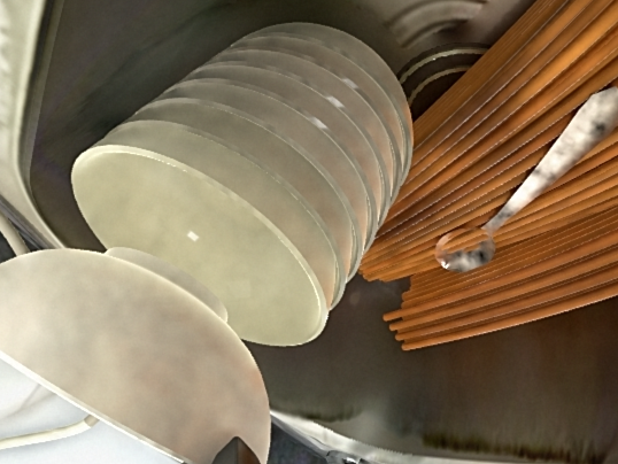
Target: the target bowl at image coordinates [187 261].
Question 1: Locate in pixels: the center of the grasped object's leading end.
[164, 289]
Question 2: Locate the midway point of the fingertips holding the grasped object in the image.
[228, 448]
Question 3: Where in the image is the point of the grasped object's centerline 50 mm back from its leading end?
[93, 412]
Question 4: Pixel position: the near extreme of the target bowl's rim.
[231, 199]
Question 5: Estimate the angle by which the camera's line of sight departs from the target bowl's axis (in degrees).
67°
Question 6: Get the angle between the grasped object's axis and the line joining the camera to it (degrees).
72°
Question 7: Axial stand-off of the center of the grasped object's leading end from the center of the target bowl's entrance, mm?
18 mm
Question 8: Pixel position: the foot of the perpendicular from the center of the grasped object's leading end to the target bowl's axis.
[162, 297]
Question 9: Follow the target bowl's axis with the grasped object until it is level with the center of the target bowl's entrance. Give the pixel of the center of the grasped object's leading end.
[191, 251]
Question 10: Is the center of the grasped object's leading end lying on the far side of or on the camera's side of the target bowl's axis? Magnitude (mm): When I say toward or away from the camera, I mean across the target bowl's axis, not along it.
camera's side, 10 mm
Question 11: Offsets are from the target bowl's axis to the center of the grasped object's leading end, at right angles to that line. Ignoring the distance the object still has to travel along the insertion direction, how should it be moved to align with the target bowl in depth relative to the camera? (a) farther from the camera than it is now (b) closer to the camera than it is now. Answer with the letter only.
a
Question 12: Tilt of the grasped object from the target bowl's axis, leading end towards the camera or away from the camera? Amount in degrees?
0°
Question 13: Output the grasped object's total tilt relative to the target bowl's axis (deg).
5°
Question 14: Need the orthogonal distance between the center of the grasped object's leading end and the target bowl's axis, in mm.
10 mm
